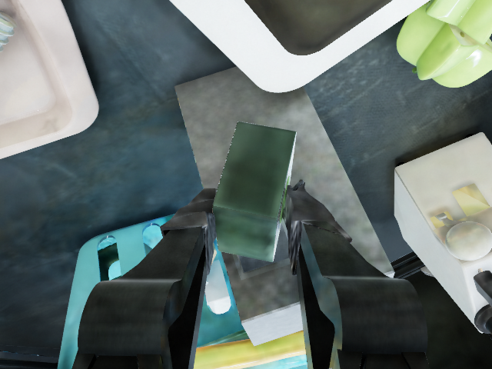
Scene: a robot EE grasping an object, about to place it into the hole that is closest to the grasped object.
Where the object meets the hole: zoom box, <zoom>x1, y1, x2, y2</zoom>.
<zoom>200, 110, 360, 270</zoom>
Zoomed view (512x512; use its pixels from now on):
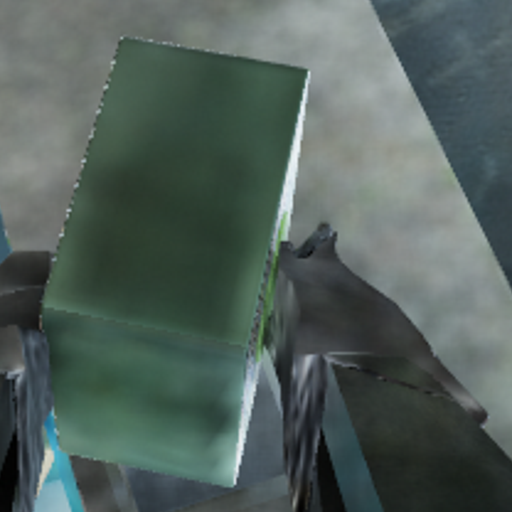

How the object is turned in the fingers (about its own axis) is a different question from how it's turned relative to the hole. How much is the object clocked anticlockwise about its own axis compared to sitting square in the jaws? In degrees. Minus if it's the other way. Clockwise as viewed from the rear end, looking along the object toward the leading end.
-12

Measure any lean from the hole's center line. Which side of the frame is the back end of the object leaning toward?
Right

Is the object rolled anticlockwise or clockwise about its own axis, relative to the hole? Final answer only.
clockwise

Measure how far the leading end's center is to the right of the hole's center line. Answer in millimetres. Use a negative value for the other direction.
0.5
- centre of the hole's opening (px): (180, 361)
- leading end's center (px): (178, 341)
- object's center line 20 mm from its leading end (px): (179, 261)
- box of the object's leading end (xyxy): [59, 205, 287, 492]
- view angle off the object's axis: 27°
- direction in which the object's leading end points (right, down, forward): [0.01, 0.52, 0.86]
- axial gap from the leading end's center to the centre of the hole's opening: 5.3 mm
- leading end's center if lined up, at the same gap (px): (175, 343)
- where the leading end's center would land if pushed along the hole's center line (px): (183, 359)
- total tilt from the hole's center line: 8°
